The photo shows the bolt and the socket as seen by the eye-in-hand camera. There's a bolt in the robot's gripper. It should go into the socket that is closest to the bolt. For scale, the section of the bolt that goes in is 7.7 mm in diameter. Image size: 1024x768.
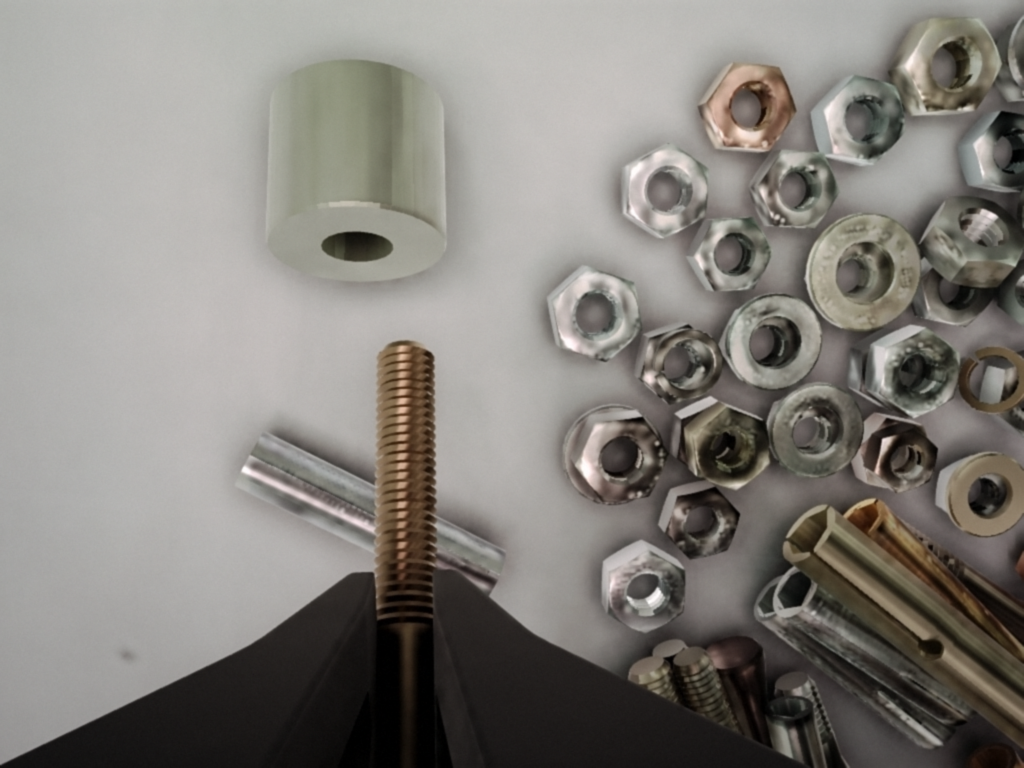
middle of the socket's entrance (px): [357, 247]
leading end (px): [405, 351]
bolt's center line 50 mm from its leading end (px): [405, 747]
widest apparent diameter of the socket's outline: 73 px
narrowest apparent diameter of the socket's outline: 30 px
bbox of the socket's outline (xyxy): [320, 231, 393, 261]
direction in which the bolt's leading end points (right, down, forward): [-0.05, -0.90, 0.43]
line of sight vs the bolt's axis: 62°
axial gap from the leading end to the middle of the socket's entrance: 17 mm
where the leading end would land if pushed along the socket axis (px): [404, 237]
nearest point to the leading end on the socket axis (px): [356, 359]
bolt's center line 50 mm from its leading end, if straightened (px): [409, 748]
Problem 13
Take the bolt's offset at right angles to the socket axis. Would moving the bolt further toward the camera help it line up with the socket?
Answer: No
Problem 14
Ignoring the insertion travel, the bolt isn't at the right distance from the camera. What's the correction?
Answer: Move it farther from the camera.
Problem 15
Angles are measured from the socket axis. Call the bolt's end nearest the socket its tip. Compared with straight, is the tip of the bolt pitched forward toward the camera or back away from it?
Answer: The tip is pitched back away from the camera.
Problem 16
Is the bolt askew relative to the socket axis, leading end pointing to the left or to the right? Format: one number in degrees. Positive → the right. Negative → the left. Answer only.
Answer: 1
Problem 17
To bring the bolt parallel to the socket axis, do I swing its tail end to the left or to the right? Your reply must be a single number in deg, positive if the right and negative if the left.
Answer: 1
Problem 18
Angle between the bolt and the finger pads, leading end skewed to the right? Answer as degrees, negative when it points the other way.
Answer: 0
